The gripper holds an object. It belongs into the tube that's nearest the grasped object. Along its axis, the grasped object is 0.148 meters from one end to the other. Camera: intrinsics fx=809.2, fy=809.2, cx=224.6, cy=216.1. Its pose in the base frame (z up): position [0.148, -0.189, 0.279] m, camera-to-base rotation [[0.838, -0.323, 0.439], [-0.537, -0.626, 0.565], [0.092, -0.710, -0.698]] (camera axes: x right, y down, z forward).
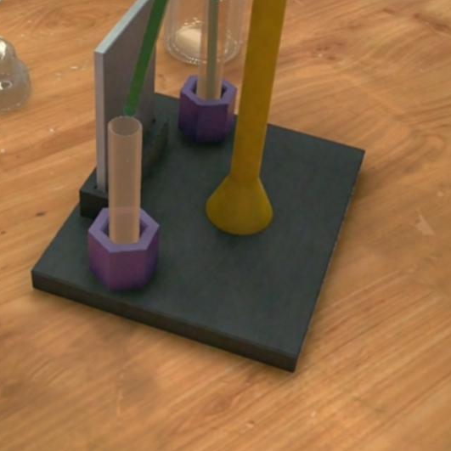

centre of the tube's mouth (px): (124, 126)
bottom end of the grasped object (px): (128, 114)
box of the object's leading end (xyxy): [123, 110, 134, 119]
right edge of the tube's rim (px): (139, 126)
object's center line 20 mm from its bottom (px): (139, 76)
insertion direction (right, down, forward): [-0.09, 0.71, 0.70]
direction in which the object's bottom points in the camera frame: [-0.28, 0.57, 0.77]
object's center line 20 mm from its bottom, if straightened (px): (129, 69)
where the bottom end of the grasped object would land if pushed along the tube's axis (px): (128, 122)
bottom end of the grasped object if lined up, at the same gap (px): (124, 118)

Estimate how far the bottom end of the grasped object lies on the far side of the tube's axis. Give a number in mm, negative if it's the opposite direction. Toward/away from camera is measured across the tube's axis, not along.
+2.1

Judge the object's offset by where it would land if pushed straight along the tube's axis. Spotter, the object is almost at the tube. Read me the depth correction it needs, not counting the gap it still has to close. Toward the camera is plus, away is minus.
+2.1 mm

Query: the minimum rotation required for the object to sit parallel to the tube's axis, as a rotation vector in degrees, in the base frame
[-13, -5, 0]

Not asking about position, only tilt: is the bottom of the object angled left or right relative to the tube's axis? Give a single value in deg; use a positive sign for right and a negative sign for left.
-10

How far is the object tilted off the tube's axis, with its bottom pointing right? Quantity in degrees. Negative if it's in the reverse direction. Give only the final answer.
-10

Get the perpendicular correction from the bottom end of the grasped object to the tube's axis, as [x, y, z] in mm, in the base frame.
[-2.2, -1.2, 0.0]

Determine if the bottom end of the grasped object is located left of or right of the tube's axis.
right

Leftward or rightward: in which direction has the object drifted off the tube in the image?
Rightward

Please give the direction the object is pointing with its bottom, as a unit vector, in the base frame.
[-0.08, 0.23, -0.97]

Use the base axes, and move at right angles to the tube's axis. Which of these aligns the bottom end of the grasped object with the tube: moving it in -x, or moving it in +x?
-x

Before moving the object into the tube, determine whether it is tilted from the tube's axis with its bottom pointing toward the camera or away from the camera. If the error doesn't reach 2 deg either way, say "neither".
away

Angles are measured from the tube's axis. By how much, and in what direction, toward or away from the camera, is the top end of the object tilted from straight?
9° toward the camera
